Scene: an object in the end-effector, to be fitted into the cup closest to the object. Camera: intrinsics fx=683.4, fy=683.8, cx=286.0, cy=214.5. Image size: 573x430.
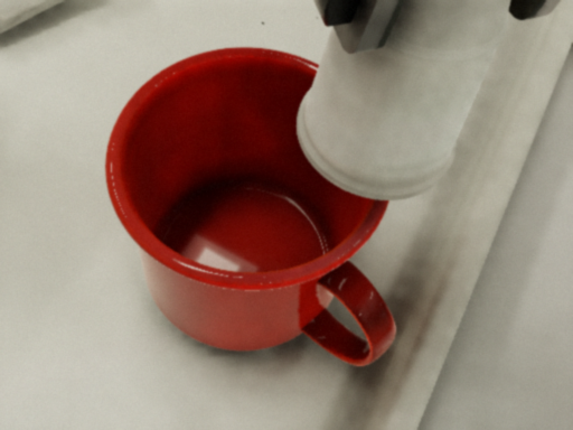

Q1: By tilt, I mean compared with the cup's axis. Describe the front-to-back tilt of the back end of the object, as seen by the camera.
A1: Leaning away from the camera

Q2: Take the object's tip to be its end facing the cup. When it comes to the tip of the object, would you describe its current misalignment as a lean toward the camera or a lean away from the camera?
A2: Toward

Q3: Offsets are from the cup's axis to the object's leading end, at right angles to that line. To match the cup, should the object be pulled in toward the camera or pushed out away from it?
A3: Pushed out

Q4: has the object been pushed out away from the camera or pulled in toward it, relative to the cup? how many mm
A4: pulled in toward the camera, 1 mm

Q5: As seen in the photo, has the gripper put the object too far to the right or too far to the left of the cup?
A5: It has put it too far to the right.

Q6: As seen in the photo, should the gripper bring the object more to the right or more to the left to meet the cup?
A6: It should bring it more to the left.

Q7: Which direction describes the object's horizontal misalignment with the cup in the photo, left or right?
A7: Right
